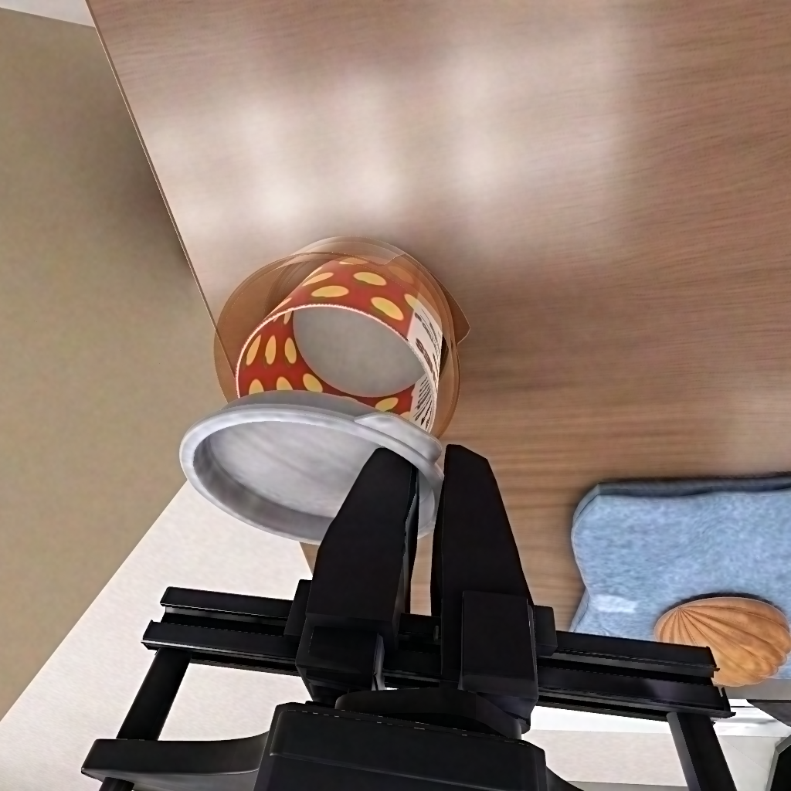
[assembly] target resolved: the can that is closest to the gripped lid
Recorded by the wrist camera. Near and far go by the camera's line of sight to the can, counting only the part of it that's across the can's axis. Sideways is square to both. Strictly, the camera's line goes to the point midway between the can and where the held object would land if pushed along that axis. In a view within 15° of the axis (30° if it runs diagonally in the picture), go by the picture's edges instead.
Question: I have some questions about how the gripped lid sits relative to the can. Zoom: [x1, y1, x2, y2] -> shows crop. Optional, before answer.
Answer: [100, 200, 560, 660]
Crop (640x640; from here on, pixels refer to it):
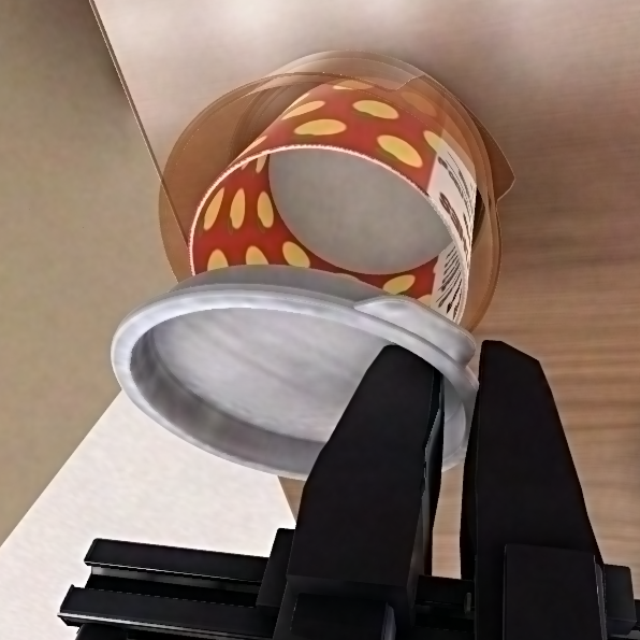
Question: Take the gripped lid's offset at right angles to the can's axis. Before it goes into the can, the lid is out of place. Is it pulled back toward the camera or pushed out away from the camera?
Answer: Pushed out
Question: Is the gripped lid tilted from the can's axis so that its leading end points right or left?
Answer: left
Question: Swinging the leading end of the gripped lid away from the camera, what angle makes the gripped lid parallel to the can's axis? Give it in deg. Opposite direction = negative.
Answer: +17
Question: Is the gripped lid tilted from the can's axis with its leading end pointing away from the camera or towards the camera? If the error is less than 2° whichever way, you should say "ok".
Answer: towards
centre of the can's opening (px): (325, 280)
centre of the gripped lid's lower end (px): (311, 366)
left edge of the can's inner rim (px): (194, 224)
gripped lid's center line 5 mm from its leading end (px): (305, 390)
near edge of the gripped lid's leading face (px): (361, 277)
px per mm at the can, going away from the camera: 3.8
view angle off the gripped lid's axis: 60°
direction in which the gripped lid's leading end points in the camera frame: [0.11, -0.76, 0.64]
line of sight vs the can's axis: 35°
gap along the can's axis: 24 mm
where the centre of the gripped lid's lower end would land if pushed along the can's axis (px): (340, 296)
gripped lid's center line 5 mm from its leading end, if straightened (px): (304, 384)
